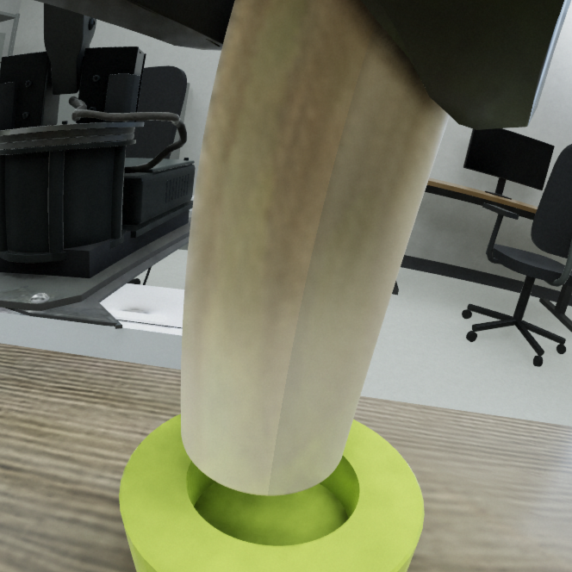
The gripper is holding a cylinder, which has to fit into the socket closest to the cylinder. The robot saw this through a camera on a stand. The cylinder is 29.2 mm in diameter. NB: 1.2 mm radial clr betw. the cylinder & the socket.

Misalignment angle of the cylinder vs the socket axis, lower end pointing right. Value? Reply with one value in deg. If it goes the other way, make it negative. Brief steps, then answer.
Lower end at (263, 434)
50 mm back along its center line: (321, 138)
If it were straight, that would be at (300, 133)
The difference has a component of 21.4 px right
At about 7.56 px/mm, that's 21.4 / 7.56 = 2.8 mm
Its upper end leans asin(2.8 / 50) = 3° that way, so its lower end points left
Final answer: -3

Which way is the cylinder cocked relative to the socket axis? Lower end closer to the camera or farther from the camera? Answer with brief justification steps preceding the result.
If it were straight, the cylinder would be seen about 54° from end-on
It's seen about 48° from end-on
Its upper end leans 54 - 48 = 6° closer to the camera, so its lower end points farther from the camera
Final answer: farther

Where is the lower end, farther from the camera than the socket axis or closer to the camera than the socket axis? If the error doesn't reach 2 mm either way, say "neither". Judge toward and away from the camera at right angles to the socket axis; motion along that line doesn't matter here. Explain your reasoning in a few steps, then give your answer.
Lower end at (263, 434), socket at (273, 478)
Gap along the axis ≈ 6.8 mm
Pushed straight in, it lands at (261, 463)
Its miss has a component of 13.8 px farther from the camera
Scale that way ≈ 3.56 px/mm
Offset = 13.8 / 3.56 = 3.9 mm
Final answer: farther
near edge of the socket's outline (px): (271, 545)
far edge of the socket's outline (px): (275, 427)
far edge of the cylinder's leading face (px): (268, 386)
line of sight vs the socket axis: 48 degrees
